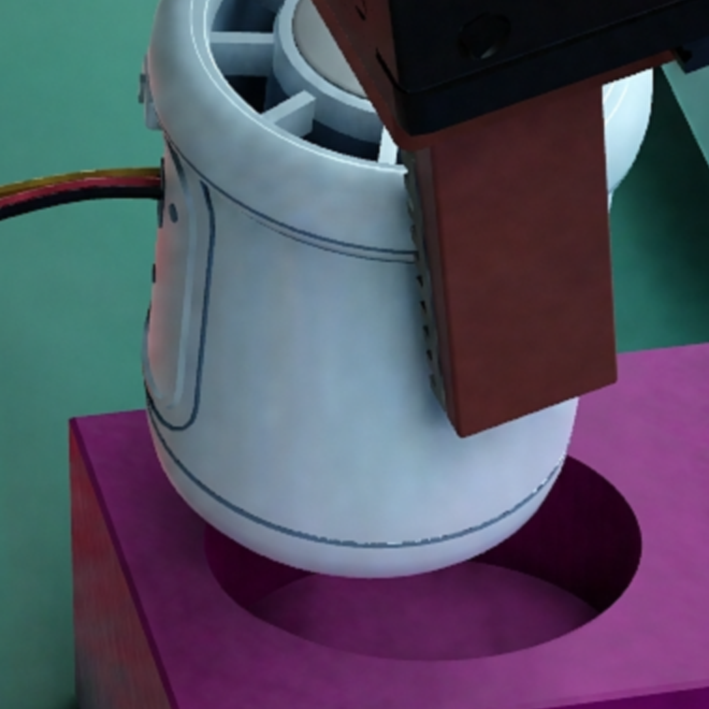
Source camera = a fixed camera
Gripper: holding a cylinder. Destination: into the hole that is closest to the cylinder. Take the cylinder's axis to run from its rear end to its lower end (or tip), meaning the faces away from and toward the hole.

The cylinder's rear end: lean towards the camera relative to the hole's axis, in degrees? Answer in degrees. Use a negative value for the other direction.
+12
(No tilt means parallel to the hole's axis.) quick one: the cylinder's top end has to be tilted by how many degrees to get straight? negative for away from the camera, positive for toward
-12°
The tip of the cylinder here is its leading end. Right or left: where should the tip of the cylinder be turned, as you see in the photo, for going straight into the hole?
right
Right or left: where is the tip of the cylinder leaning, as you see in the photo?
left
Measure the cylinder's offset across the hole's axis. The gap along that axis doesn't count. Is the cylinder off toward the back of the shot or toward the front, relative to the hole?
Toward the back
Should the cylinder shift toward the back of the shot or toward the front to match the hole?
Toward the front
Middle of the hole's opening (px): (423, 538)
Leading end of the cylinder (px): (354, 440)
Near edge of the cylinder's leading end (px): (348, 584)
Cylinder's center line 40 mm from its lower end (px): (385, 190)
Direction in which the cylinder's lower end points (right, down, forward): [-0.10, 0.72, 0.68]
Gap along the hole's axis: 12.6 mm
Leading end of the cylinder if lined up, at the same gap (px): (424, 449)
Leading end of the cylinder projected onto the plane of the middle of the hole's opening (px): (353, 528)
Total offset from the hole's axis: 8.6 mm
